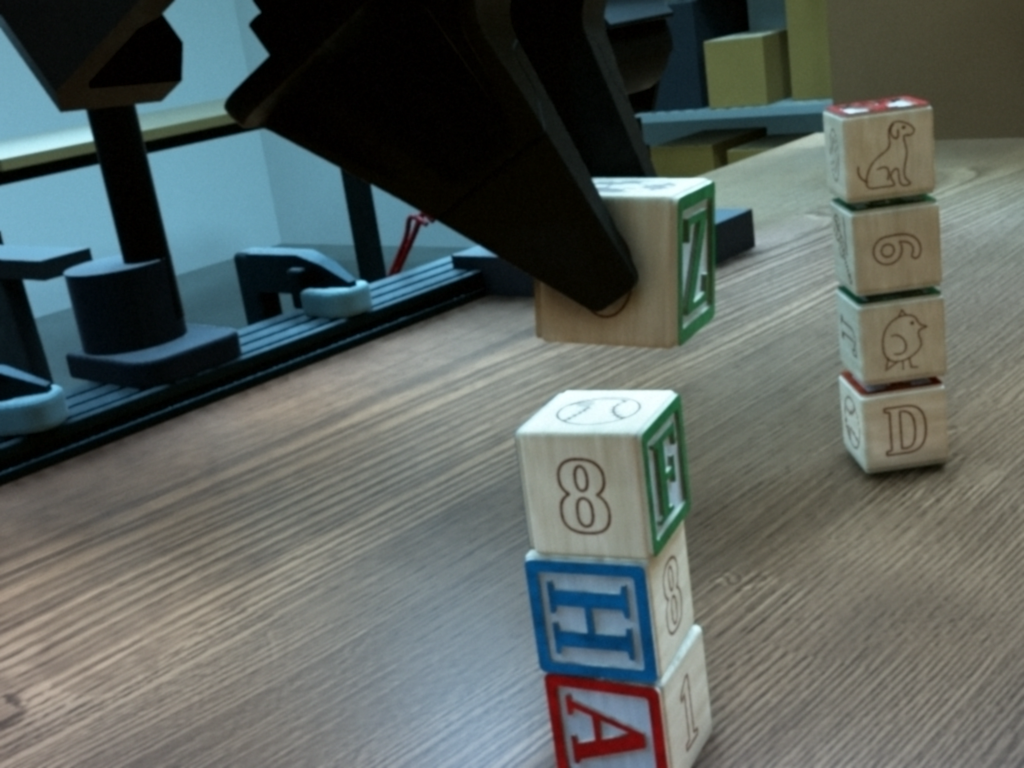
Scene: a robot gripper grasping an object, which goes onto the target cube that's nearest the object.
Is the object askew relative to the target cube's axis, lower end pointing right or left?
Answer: Left

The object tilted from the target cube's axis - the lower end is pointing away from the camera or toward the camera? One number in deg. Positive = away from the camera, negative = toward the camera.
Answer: -2

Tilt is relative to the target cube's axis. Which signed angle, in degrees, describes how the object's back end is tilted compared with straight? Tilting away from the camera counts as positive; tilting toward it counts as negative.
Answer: +2°

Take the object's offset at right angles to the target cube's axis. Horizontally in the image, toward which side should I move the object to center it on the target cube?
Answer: The left.

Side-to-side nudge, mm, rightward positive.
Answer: -8.4 mm

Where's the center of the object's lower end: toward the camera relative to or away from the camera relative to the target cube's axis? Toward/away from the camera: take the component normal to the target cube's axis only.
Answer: Toward

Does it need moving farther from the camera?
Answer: Yes.

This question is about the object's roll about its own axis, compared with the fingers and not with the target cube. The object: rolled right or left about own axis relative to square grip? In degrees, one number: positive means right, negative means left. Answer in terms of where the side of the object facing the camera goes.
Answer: -1

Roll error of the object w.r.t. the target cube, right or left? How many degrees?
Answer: 1 degree right
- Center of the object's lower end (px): (628, 329)
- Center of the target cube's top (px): (598, 409)
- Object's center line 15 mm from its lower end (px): (626, 258)
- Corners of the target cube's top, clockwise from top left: (511, 432), (561, 388), (681, 387), (641, 433)
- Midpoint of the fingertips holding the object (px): (642, 283)
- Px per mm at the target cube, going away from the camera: 1.4
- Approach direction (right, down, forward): [0.14, 0.95, 0.29]
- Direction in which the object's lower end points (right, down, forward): [0.04, 0.96, 0.26]
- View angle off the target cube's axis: 72 degrees
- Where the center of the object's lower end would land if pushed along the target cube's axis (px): (639, 429)
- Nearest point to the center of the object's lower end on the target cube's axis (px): (586, 315)
